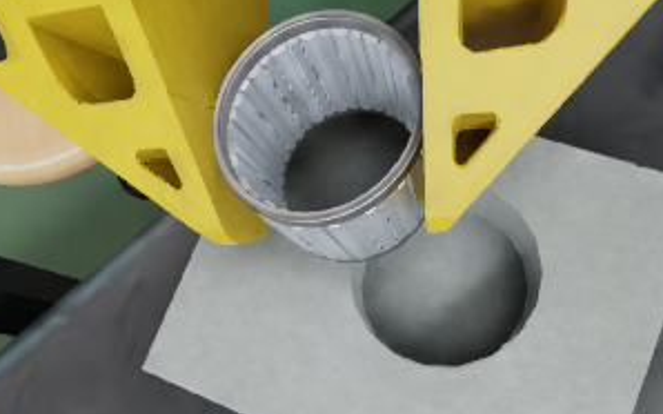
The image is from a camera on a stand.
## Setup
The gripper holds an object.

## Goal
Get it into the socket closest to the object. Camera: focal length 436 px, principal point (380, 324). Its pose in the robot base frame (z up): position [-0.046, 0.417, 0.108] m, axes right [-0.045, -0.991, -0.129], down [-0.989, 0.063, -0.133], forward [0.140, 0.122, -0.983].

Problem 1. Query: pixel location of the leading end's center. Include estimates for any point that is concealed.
(354, 182)

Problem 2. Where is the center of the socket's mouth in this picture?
(443, 271)

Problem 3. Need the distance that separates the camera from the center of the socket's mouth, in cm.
8.5 cm

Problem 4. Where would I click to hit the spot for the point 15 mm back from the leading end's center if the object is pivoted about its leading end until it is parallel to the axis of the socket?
(336, 139)

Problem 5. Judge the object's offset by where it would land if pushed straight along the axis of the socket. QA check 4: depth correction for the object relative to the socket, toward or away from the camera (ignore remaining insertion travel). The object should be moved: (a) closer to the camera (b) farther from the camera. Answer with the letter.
a

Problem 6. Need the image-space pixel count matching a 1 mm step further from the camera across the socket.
5.1

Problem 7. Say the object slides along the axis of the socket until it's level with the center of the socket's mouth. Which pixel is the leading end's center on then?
(359, 193)

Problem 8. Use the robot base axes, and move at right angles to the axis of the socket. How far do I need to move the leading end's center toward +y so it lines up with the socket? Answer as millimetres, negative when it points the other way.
-16

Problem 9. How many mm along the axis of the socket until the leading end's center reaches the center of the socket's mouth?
Can't tell exactly when looking along the axis: about 0 to 9 mm. A look from the side would settle it.

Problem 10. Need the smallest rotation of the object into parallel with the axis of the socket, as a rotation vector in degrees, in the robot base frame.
[4, 0, 0]

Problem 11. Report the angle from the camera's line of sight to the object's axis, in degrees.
28.9

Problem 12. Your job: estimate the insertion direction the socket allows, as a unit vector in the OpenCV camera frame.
[0.13, 0.13, 0.98]

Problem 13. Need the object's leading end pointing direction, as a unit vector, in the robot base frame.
[0.01, -0.07, -1.00]

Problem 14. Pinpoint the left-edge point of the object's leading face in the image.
(278, 206)

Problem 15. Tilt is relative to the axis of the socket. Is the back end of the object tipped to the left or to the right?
left

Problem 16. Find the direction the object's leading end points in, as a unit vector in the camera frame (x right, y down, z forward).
[0.20, 0.12, 0.97]

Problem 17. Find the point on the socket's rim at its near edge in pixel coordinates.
(467, 364)
